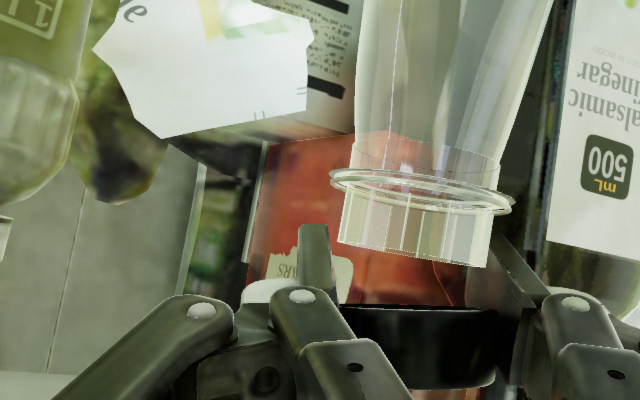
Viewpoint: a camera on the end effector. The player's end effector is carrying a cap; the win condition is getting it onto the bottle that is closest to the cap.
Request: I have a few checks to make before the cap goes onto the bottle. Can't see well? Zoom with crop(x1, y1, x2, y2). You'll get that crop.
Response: crop(270, 120, 550, 400)
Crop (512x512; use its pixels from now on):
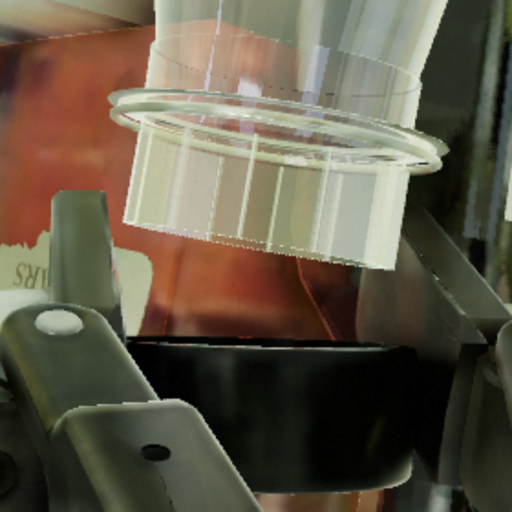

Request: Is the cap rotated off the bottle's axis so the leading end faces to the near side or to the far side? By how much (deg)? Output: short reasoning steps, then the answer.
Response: Leading end at (250, 340)
10 mm back along its center line: (249, 421)
If it were straight, that would be at (237, 419)
The difference has a component of 0.1 px to the near side
At about 0.88 px/mm, that's 0.1 / 0.88 = 0.1 mm
Its rear end leans asin(0.1 / 10) = 1° that way, so its leading end points to the far side
So: 1° to the far side

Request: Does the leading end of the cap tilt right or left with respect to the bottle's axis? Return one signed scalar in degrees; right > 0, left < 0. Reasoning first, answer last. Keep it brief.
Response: Leading end at (250, 340)
10 mm back along its center line: (249, 421)
If it were straight, that would be at (237, 419)
The difference has a component of 12.2 px right
At about 8.04 px/mm, that's 12.2 / 8.04 = 1.5 mm
Its rear end leans asin(1.5 / 10) = 9° that way, so its leading end points left
So: -9
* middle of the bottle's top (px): (254, 245)
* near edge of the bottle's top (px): (254, 240)
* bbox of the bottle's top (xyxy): [122, 221, 390, 269]
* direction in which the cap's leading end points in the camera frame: [0.03, -0.99, 0.12]
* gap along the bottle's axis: 12.0 mm
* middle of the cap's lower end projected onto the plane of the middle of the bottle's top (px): (266, 247)
